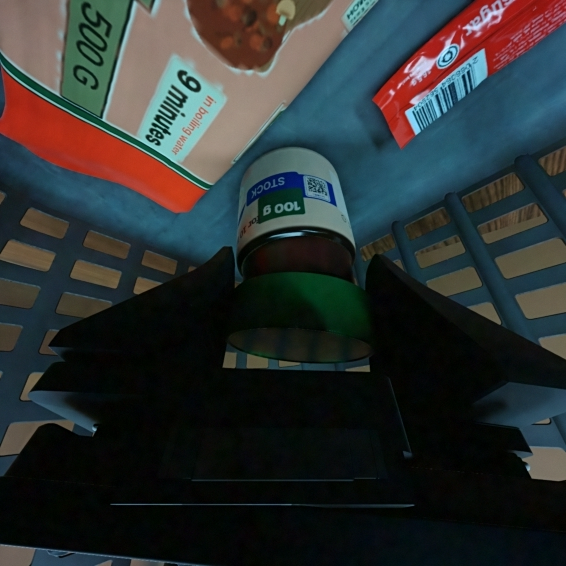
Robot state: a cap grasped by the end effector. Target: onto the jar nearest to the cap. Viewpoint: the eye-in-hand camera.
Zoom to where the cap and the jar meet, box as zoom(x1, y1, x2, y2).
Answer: zoom(210, 180, 460, 430)
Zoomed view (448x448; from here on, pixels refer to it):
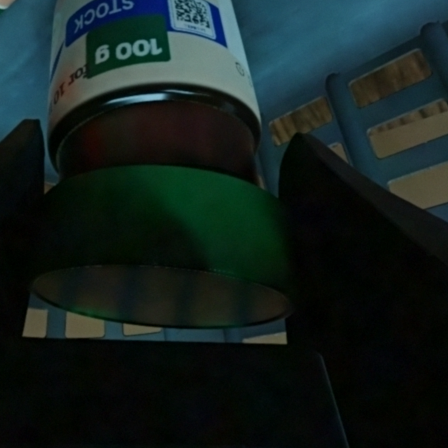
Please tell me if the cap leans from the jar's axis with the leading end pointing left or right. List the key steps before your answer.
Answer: Leading end at x=162, y=226
20 mm back along its center line: x=157, y=302
If it were straight, that would be at x=169, y=302
The difference has a component of 11.4 px left
At about 4.07 px/mm, that's 11.4 / 4.07 = 2.8 mm
Its rear end leans asin(2.8 / 20) = 8° that way, so its leading end points right
Answer: Right
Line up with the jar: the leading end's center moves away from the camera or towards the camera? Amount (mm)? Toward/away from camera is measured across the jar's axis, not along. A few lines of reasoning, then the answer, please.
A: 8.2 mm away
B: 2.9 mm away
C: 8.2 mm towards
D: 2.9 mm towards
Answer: Leading end at x=162, y=226, jar at x=159, y=214
Gap along the axis ≈ 7.0 mm
Pushed straight on, it lands at x=160, y=203
Its miss has a component of 11.8 px towards the camera
Scale that way ≈ 1.44 px/mm
Offset = 11.8 / 1.44 = 8.2 mm
Answer: A
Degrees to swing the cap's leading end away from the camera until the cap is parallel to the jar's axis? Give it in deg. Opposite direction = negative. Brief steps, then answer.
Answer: Leading end at x=162, y=226
20 mm back along its center line: x=157, y=302
If it were straight, that would be at x=169, y=302
The difference has a component of 0.3 px towards the camera
At about 0.88 px/mm, that's 0.3 / 0.88 = 0.3 mm
Its rear end leans asin(0.3 / 20) = 1° that way, so its leading end points away from the camera
Answer: -1
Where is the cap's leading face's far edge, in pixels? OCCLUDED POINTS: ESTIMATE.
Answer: x=165, y=264
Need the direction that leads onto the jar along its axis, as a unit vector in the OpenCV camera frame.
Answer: [-0.05, -0.89, 0.46]
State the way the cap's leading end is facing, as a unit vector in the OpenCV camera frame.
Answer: [0.09, -0.88, 0.46]
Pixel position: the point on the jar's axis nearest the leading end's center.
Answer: x=161, y=237
